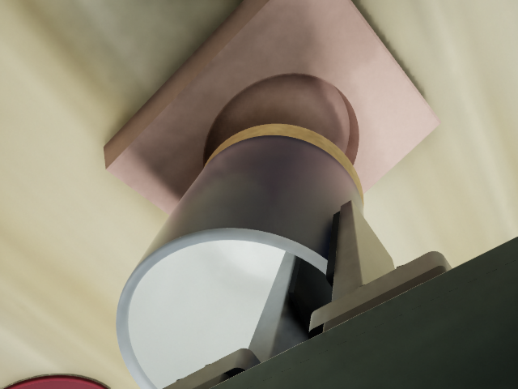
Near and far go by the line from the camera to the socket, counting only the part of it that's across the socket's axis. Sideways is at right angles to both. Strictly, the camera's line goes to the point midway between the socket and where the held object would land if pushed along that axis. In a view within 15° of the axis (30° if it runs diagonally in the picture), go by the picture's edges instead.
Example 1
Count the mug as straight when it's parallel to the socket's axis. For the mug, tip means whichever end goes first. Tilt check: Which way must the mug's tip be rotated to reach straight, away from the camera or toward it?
The tip must be rotated 19° toward the camera.
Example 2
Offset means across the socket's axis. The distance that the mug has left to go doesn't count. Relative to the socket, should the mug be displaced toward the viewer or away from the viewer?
Toward the viewer
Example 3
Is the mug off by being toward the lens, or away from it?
Away from the lens, 10 mm.
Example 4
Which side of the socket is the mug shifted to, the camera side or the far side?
The far side, 10 mm.
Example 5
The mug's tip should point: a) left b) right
a
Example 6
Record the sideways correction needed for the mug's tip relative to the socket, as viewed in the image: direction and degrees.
Left, 17°
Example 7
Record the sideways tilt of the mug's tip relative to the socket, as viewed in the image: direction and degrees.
Right, 17°
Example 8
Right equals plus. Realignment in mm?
15 mm
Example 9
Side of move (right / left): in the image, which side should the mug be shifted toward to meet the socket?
Right
